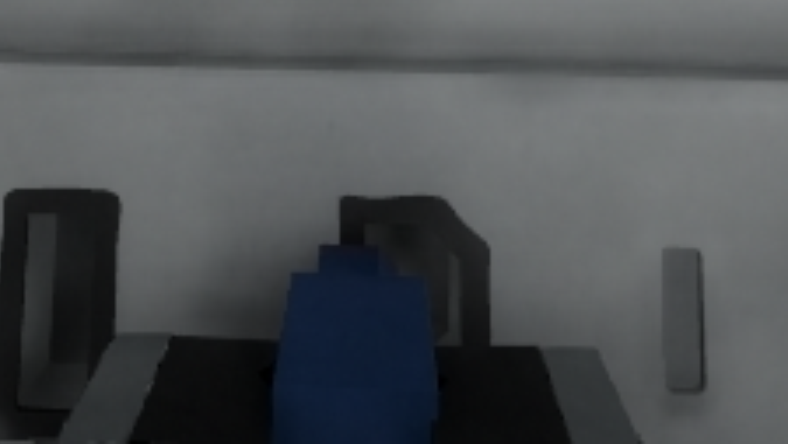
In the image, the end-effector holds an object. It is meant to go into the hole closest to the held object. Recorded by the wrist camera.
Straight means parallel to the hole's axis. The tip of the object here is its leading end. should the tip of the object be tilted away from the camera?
yes

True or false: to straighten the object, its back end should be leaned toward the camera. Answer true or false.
true

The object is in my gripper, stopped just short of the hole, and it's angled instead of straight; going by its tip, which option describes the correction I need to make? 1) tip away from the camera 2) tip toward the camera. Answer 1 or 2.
1

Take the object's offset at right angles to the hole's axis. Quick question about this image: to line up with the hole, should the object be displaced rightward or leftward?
It should be displaced rightward.

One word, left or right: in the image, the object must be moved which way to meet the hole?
right
